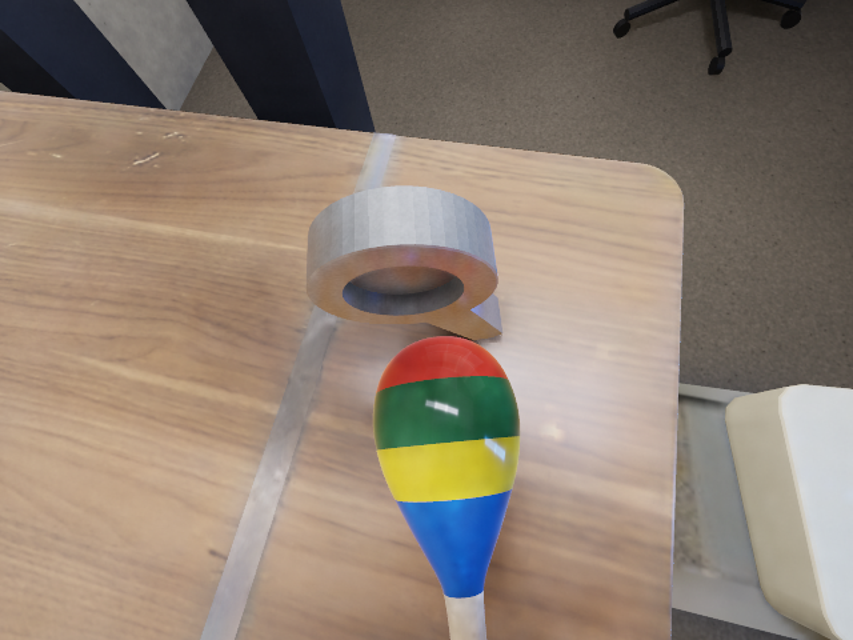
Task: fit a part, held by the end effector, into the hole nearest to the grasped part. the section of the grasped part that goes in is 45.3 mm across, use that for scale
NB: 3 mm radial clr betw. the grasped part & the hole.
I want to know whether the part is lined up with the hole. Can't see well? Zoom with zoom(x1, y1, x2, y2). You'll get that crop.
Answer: zoom(200, 140, 700, 640)
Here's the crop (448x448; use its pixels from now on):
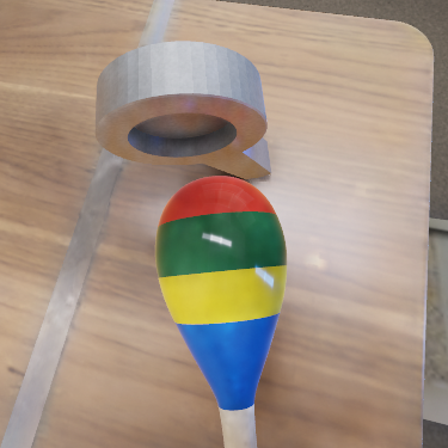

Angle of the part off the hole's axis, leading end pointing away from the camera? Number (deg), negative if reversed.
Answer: -1

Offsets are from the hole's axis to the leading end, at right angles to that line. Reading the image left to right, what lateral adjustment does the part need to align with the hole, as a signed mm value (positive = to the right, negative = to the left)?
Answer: -12.6 mm

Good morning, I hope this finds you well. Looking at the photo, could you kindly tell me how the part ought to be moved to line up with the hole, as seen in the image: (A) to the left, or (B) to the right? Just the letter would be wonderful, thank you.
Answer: A

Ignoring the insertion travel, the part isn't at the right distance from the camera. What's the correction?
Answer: Bring it closer to the camera.

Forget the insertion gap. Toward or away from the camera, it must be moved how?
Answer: Toward the camera

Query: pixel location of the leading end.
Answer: x=212, y=179

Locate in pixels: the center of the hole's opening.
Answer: x=182, y=138

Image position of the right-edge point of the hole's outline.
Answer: x=236, y=134

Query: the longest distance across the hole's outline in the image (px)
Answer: 109 px

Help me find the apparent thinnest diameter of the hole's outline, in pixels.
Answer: 44 px

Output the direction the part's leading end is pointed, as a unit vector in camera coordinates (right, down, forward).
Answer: [-0.09, -0.94, 0.32]

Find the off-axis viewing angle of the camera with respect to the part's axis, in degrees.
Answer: 75 degrees

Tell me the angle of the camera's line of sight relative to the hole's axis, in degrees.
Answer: 67 degrees

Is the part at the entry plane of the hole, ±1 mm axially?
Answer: No

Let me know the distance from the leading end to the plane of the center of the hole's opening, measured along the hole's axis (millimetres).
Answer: 20.2 mm

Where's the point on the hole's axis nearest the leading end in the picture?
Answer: x=185, y=179

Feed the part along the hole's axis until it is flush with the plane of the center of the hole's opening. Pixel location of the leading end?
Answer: x=209, y=139
